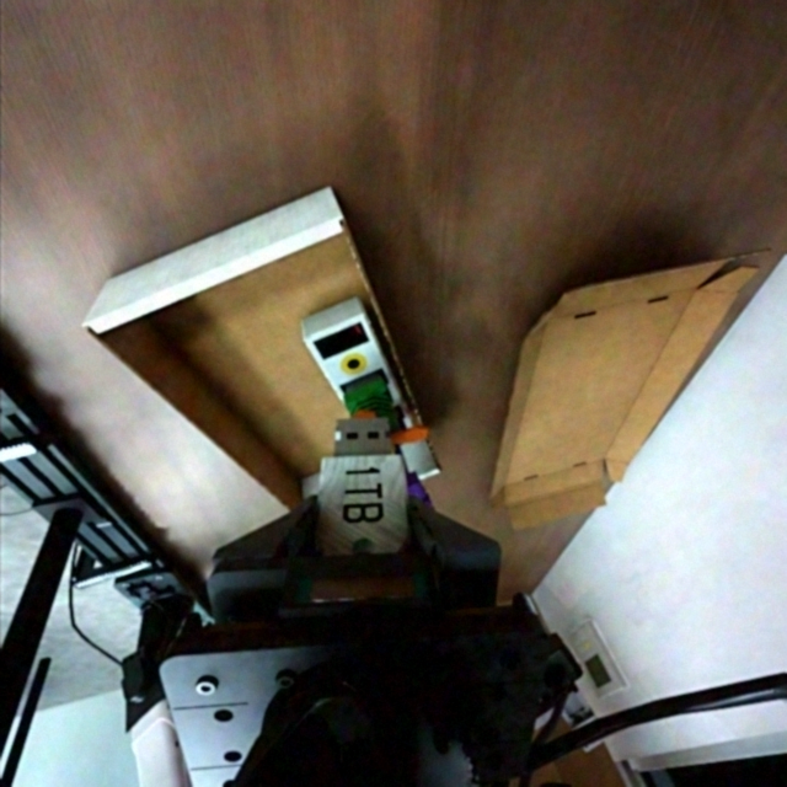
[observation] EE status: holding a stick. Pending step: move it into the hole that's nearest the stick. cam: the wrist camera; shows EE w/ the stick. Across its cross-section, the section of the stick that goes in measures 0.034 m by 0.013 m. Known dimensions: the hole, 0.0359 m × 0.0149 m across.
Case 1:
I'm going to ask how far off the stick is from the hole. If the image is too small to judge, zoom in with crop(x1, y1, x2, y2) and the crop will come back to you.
crop(190, 240, 560, 610)
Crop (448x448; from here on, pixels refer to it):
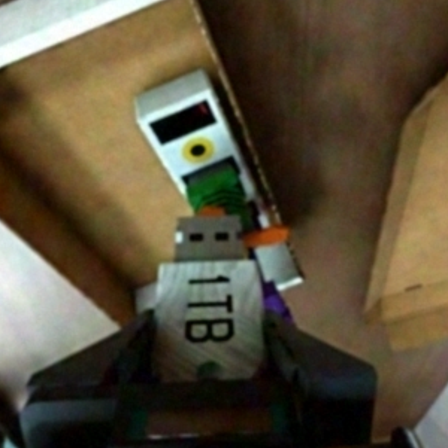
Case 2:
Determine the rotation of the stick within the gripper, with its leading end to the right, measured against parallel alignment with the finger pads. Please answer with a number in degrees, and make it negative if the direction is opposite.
0
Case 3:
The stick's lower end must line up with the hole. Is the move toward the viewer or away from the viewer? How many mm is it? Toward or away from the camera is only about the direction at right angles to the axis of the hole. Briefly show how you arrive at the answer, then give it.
Leading end at (209, 223), hole at (183, 123)
Gap along the axis ≈ 93.5 mm
Pushed straight in, it lands at (183, 123)
Its miss has a component of 0.1 px away from the viewer
Scale that way ≈ 1.19 px/mm
Offset = 0.1 / 1.19 = 0.1 mm
Answer: 0.1 mm toward
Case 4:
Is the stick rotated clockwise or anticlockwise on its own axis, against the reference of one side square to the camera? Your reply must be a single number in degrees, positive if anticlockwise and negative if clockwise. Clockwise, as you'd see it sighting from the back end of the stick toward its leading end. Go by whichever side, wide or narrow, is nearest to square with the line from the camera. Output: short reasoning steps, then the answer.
Across its leading end, its midline runs from (178, 224) to (239, 222)
Square to the camera, that would run from (178, 223) to (239, 222)
So it's rolled about 1° anticlockwise
Answer: 1
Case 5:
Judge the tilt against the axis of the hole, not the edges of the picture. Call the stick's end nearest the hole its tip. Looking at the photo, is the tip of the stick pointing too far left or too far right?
It's pointing too far right.
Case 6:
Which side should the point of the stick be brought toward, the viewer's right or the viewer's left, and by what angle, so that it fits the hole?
The viewer's left, 9°
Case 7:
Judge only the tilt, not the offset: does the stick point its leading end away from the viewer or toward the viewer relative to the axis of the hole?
away
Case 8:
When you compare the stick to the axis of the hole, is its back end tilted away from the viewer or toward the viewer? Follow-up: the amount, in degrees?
9° toward
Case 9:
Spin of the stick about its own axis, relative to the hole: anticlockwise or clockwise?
clockwise
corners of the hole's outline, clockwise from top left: (151, 124), (205, 102), (214, 121), (162, 143)
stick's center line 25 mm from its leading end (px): (209, 255)
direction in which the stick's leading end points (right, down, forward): [-0.07, -0.59, 0.80]
